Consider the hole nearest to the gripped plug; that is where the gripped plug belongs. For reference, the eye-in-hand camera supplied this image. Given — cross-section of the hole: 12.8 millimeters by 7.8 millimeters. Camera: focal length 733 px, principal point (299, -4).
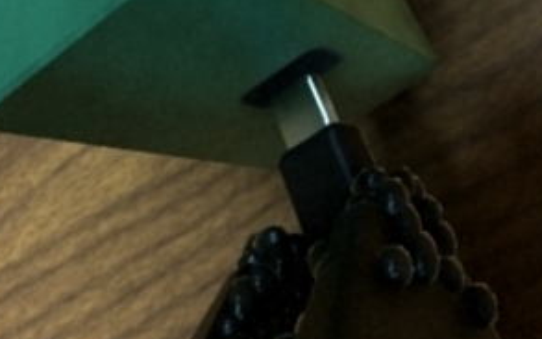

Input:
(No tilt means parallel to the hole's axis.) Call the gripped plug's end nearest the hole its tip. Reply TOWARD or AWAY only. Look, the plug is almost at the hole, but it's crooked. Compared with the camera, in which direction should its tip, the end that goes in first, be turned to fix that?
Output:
AWAY
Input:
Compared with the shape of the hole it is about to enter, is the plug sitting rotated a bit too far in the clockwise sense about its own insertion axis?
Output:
No
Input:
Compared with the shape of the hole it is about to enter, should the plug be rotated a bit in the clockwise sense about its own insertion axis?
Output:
Yes
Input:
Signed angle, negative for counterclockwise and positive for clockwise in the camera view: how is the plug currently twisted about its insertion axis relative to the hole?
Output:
-11°
